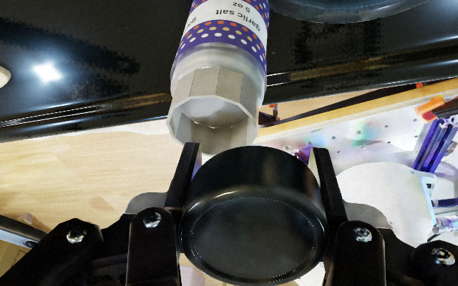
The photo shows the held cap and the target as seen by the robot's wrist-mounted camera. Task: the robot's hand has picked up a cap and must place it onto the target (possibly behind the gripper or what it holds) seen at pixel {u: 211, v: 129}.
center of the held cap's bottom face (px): (255, 196)
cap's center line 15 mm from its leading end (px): (254, 229)
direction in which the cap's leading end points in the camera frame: [0.09, -0.54, 0.84]
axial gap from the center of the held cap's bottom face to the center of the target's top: 33 mm
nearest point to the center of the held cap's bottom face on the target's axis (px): (200, 196)
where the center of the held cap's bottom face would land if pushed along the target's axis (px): (257, 127)
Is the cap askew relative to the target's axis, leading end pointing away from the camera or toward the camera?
away
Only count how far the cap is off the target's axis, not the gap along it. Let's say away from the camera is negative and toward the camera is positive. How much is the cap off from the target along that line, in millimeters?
+4 mm
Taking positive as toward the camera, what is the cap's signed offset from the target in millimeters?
+4 mm
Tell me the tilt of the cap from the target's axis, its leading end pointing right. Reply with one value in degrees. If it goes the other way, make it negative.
1.3
